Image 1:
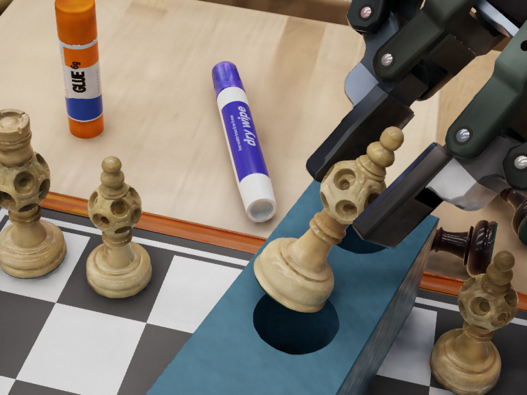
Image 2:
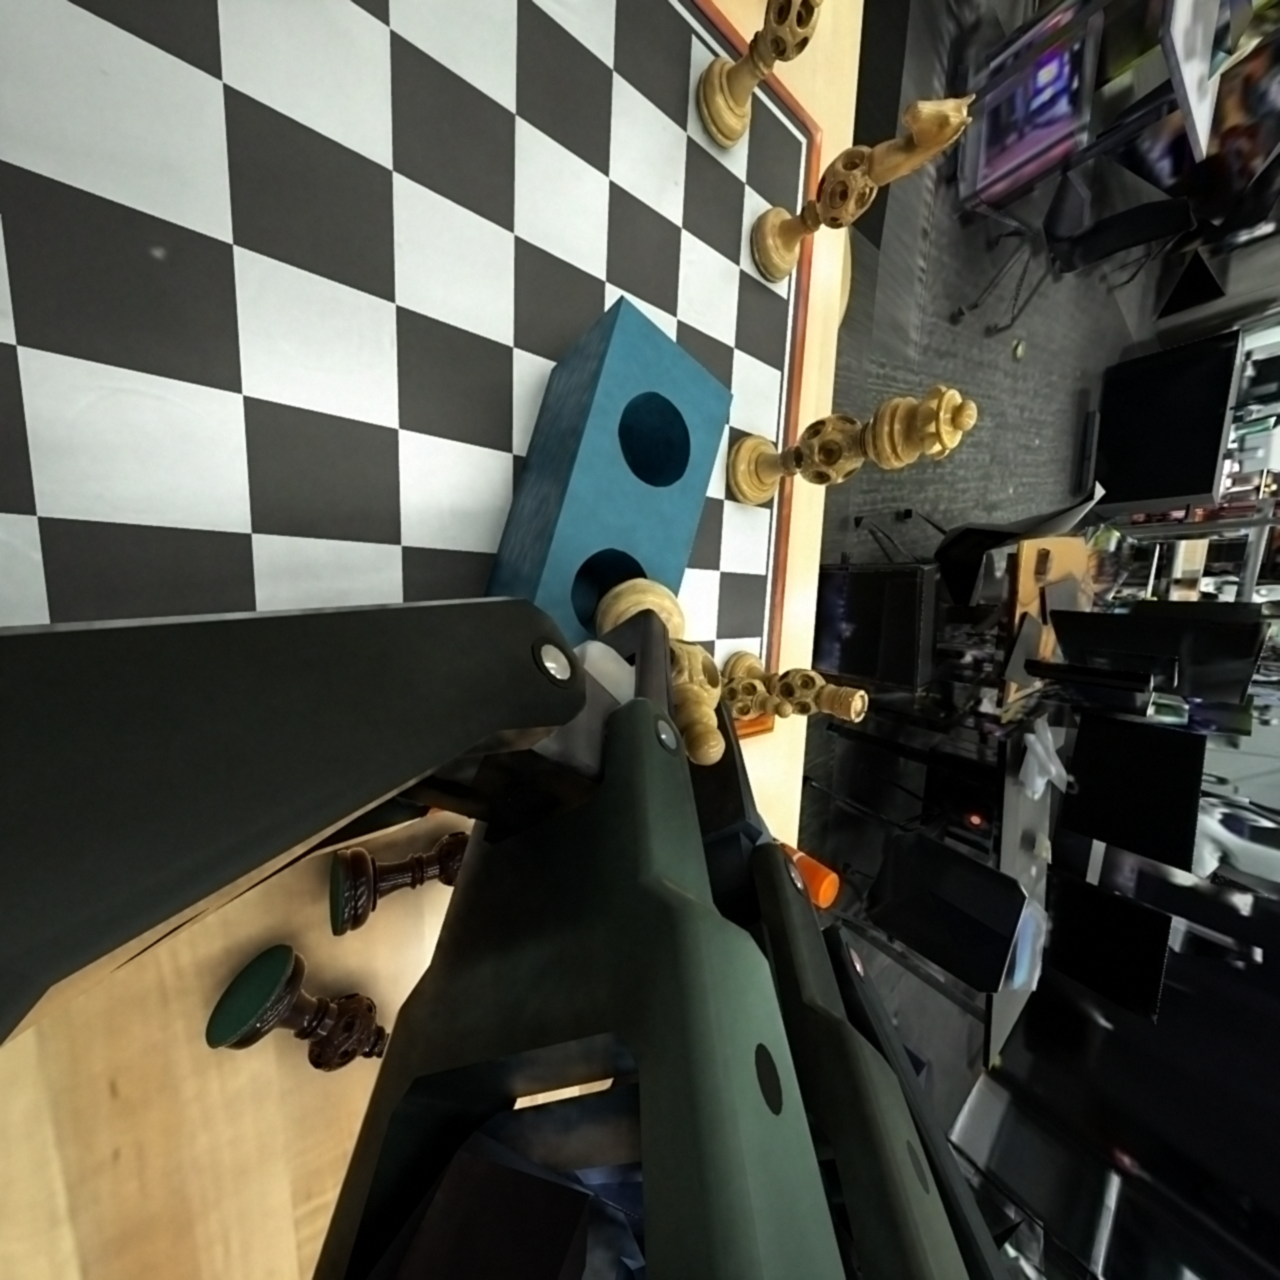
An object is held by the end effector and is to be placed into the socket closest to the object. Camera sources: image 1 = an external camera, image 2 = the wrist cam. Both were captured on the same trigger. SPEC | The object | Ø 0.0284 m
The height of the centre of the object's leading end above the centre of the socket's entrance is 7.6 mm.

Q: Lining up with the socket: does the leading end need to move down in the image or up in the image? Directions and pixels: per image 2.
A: up
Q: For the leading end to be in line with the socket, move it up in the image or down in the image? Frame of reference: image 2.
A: up
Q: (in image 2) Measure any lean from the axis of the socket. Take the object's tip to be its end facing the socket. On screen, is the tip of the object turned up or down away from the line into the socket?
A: up
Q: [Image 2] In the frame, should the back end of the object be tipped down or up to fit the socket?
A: up
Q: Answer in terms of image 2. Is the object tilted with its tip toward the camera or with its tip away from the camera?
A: It's tilted 22° with its tip away from the camera.
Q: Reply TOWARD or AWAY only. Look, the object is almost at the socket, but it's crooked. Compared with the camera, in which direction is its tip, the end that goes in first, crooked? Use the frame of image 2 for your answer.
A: AWAY
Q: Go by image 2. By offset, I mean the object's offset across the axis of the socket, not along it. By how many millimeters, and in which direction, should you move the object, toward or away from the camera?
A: 5.6 mm toward the camera
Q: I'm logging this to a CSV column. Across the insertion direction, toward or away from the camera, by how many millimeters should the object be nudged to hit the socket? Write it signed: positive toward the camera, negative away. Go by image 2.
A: 5.6
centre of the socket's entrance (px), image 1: (296, 319)
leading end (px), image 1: (288, 284)
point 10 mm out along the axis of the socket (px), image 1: (298, 300)
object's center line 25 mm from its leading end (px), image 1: (326, 231)
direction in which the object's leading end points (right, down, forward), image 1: [-0.48, 0.74, 0.48]
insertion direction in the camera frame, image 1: [-0.07, 0.72, 0.69]
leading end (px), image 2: (637, 621)
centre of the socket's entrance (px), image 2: (612, 595)
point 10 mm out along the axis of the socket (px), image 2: (629, 596)
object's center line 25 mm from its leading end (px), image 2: (654, 652)
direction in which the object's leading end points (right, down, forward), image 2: [-0.18, -0.37, 0.91]
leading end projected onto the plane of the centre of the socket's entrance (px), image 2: (624, 619)
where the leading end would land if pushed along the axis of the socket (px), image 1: (286, 298)
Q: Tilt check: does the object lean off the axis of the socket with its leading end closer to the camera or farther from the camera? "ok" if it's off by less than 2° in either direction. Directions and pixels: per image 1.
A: closer
